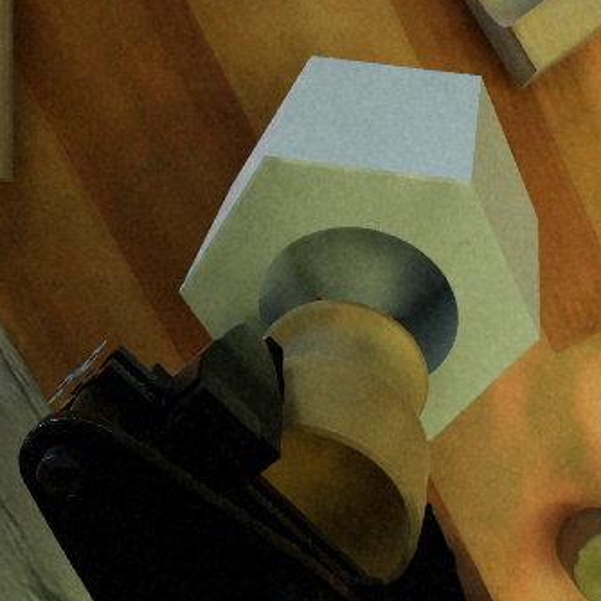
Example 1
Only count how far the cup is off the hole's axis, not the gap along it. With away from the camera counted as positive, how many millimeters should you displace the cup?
-11.5 mm
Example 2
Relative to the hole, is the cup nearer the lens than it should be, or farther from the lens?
Farther
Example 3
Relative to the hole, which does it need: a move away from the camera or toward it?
toward
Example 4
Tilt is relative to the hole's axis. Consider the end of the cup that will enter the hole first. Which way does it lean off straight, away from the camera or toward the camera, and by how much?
Away from the camera, 10°
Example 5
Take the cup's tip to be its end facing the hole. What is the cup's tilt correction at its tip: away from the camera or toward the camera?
The tip needs 10° toward the camera.
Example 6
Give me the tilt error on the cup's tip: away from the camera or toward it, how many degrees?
Away from the camera, 10°
